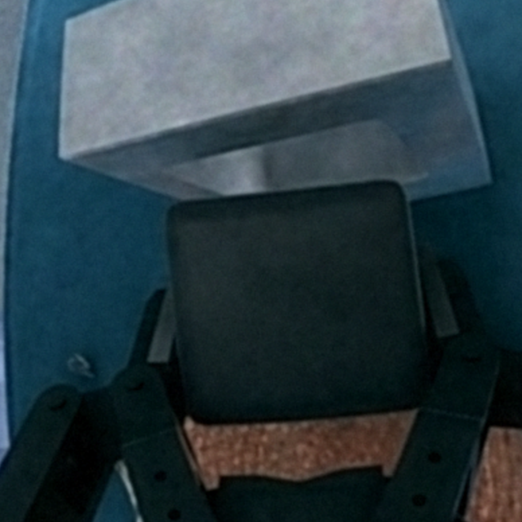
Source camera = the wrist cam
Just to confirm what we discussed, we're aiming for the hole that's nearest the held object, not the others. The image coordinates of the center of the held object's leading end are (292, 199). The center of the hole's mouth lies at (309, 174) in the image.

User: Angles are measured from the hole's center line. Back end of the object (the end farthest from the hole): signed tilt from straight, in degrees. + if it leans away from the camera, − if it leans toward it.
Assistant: 5.8°

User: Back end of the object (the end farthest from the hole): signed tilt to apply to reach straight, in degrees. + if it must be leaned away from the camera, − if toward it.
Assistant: -5.8°

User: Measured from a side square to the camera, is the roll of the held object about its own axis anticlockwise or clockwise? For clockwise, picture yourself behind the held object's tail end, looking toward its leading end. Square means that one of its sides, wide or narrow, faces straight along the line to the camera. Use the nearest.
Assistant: anticlockwise

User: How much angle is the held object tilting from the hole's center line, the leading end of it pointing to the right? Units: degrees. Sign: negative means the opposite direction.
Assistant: -0.7

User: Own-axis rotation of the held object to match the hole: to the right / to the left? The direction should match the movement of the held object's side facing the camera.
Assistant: left

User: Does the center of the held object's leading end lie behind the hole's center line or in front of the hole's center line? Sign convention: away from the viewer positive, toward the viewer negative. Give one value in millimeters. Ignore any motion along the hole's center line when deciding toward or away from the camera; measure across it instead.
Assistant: 0
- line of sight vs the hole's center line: 75.3 deg
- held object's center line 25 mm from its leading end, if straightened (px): (302, 288)
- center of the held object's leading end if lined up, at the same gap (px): (311, 197)
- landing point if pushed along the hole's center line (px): (290, 176)
